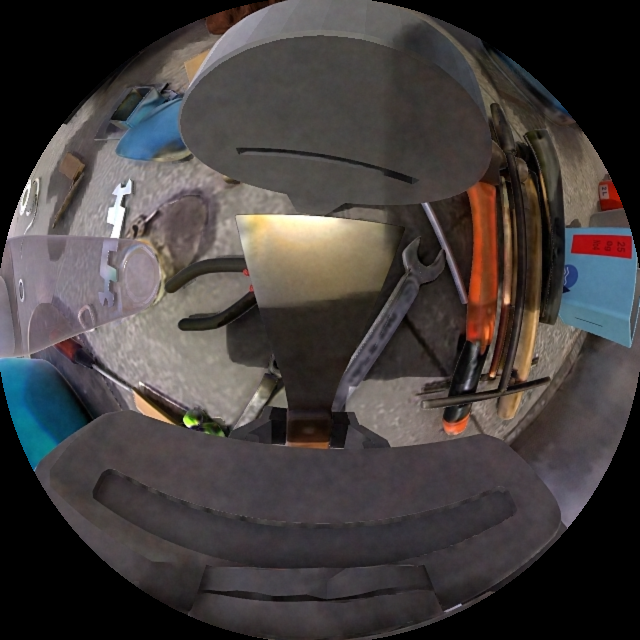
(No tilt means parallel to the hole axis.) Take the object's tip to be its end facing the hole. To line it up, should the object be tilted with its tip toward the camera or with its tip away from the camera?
Tilt it 13° with its tip away from the camera.
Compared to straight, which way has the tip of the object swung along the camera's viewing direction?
Toward the camera
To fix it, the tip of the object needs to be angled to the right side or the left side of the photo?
It needs to be angled to the right side.
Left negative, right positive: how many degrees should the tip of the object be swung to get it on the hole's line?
3°
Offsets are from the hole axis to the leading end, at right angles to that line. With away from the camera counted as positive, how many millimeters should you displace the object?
-4 mm
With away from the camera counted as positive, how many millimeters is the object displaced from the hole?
4 mm
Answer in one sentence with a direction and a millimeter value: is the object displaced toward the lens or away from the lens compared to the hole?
It is displaced 4 mm away from the lens.
